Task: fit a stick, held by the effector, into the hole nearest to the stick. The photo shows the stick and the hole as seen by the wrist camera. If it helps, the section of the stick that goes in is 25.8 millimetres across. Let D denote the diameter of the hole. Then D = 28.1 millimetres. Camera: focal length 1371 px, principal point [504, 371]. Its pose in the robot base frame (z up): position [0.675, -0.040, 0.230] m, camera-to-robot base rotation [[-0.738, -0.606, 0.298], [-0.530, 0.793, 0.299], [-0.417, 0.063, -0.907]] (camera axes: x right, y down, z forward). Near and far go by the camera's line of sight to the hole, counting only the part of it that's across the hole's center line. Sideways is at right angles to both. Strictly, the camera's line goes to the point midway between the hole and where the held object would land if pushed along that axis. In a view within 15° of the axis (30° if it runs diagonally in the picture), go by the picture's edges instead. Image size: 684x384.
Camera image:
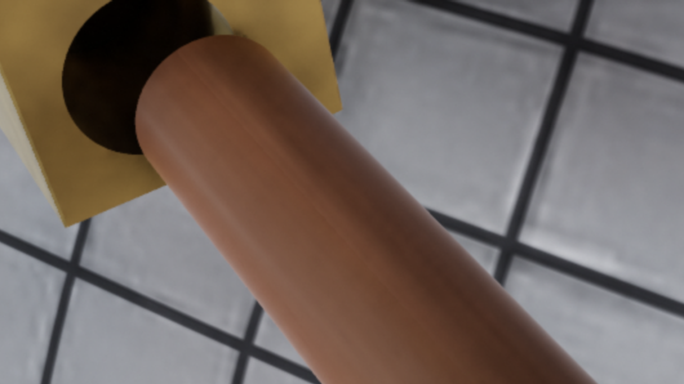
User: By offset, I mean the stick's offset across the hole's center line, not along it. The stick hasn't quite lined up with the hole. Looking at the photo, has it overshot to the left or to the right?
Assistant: It has overshot to the right.

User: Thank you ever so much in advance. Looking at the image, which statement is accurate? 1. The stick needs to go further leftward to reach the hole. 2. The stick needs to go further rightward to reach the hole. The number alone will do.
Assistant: 1

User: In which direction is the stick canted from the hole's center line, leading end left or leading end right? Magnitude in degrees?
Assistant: left, 0.4°

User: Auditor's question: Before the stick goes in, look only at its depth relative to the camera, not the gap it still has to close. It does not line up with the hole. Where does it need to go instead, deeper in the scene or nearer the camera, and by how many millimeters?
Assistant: Nearer the camera, 10 mm

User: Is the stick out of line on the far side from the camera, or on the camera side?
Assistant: On the far side from the camera, 10 mm.

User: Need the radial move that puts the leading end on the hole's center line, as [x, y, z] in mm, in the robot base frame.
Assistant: [3.8, -1.0, 9.5]

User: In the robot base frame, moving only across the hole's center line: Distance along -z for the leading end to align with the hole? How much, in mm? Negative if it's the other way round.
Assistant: -10

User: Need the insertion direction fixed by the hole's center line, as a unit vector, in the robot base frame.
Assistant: [0.93, 0.00, -0.37]

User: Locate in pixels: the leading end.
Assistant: [212, 109]

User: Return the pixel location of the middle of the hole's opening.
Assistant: [153, 73]

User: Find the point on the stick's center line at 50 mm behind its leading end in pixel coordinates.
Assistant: [362, 279]

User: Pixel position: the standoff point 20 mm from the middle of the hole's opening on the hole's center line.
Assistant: [204, 136]

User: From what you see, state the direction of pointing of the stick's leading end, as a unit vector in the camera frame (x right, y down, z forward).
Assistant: [-0.54, -0.58, 0.61]

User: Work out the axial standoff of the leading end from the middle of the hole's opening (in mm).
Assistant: 3 mm

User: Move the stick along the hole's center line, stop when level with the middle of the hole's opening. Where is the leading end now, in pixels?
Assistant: [204, 100]

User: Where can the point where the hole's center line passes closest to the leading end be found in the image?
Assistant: [160, 83]

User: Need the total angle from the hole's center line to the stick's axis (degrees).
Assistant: 0.5°
